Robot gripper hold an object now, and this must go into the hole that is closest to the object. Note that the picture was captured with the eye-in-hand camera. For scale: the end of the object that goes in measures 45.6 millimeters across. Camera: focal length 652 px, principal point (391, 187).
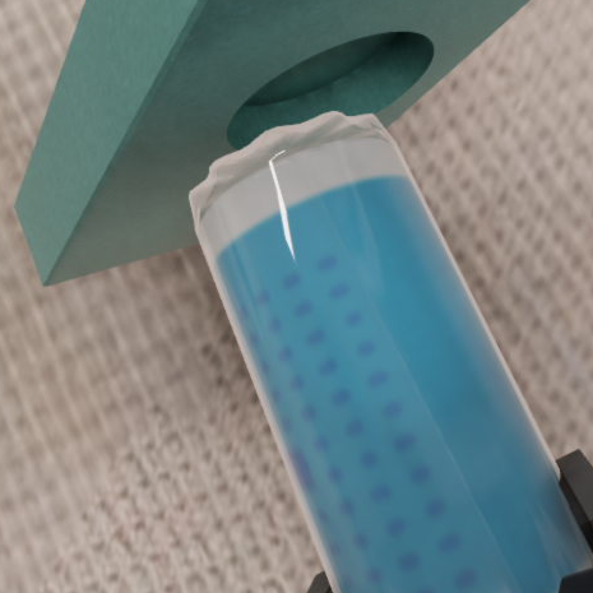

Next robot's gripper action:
Swing the object's tail end 5 degrees further from the camera, pivoting on its leading end. Shift the object 15 mm to the right and 5 mm nearer to the camera. Then slide it straight in.
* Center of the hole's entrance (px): (333, 98)
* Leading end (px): (288, 164)
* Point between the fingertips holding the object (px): (472, 572)
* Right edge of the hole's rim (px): (434, 52)
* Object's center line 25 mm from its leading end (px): (334, 269)
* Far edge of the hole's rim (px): (343, 130)
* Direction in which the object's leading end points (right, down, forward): [-0.42, -0.87, 0.27]
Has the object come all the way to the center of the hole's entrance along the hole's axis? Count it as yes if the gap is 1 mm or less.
No
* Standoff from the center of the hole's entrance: 8 mm
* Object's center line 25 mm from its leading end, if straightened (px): (336, 269)
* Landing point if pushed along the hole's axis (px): (274, 133)
